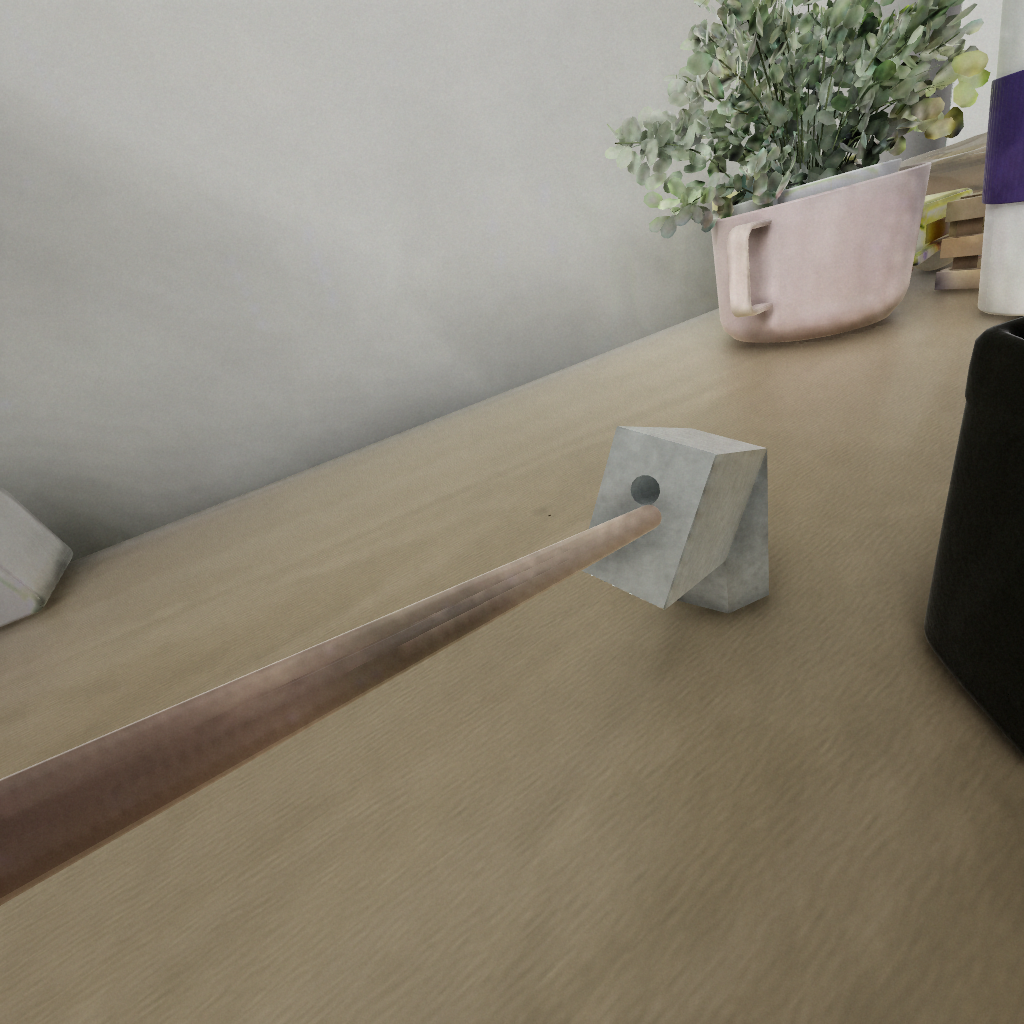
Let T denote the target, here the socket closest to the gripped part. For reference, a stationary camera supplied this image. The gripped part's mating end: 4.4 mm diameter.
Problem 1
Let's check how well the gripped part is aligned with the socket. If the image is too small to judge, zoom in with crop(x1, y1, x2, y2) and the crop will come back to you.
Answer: crop(560, 390, 770, 600)
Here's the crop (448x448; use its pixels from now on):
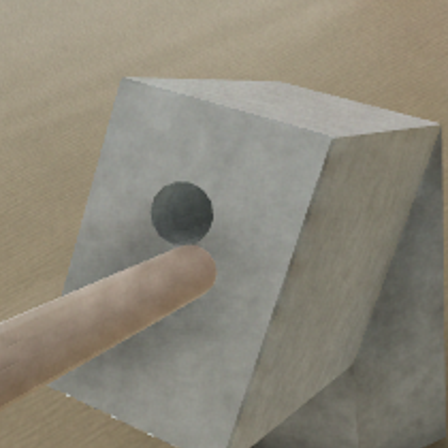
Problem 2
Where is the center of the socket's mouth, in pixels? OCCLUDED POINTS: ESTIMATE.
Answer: [181, 213]
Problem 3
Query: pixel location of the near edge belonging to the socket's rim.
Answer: [212, 204]
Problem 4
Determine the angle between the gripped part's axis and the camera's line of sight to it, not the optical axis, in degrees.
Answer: 26°
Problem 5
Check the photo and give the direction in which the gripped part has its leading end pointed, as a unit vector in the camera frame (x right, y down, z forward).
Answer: [0.61, -0.19, 0.77]
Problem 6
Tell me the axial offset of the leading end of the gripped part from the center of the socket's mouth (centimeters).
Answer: 0.84 cm
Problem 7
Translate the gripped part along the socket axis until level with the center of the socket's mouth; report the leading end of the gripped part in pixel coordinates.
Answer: [233, 254]
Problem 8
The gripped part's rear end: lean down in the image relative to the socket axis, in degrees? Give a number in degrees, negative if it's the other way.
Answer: 3
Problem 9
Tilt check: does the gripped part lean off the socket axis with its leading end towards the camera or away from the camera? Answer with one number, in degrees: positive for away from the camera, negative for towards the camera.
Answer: -3
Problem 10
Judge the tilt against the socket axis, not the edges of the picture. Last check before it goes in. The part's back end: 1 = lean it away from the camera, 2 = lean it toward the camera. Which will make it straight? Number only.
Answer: 2
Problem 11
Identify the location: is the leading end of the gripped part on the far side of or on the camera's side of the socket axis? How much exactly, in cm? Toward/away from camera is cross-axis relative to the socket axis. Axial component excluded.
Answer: camera's side, 0.32 cm
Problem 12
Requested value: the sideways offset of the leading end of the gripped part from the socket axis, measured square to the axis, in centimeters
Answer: 0.55 cm
